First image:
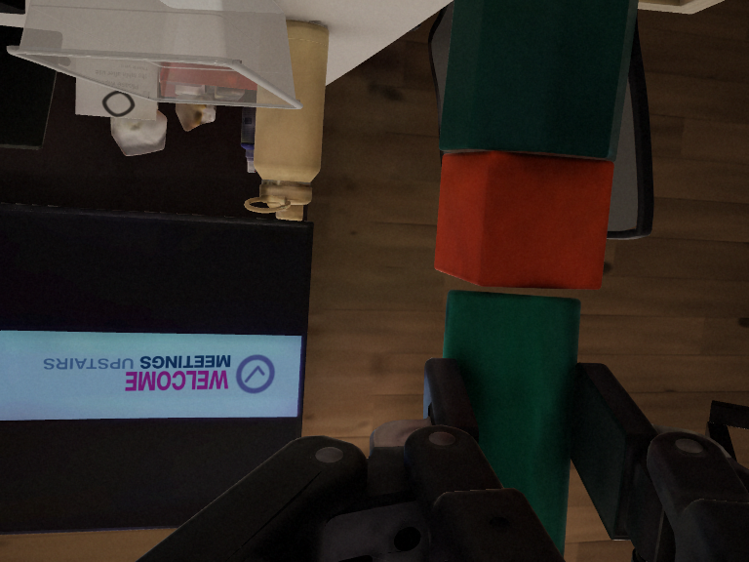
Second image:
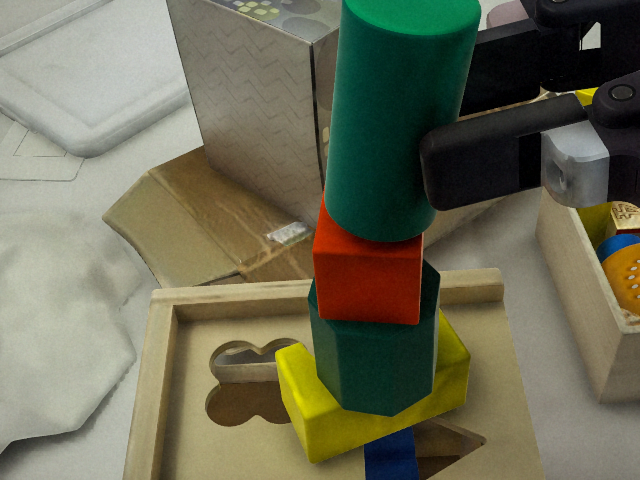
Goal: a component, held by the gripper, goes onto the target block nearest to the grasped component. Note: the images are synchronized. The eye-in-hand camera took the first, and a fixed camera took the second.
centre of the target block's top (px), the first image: [512, 280]
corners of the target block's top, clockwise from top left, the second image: [324, 175], [425, 179], [421, 256], [311, 251]
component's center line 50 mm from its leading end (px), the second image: [405, 39]
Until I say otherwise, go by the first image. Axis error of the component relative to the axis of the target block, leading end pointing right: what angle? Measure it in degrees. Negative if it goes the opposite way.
-1
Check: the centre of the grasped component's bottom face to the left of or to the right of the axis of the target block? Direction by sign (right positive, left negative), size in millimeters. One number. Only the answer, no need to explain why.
+0.4
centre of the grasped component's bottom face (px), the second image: [380, 204]
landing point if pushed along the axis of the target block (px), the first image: [514, 281]
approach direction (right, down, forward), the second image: [0.06, 0.70, 0.71]
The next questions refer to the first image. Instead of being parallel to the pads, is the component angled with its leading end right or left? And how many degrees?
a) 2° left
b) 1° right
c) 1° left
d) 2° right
d
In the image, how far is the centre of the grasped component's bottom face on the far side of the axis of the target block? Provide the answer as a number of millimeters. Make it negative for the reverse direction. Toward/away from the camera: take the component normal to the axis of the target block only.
-2.8
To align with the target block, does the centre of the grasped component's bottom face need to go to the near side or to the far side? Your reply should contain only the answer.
far side
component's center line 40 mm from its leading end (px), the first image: [501, 464]
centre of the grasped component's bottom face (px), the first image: [513, 293]
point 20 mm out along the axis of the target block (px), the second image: [369, 156]
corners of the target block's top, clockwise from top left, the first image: [432, 270], [541, 274], [602, 291], [477, 287]
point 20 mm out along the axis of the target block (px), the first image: [505, 362]
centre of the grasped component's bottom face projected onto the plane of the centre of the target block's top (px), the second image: [380, 211]
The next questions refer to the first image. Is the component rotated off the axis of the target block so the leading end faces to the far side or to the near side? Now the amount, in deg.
far side, 7°
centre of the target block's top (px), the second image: [370, 213]
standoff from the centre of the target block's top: 2.8 mm
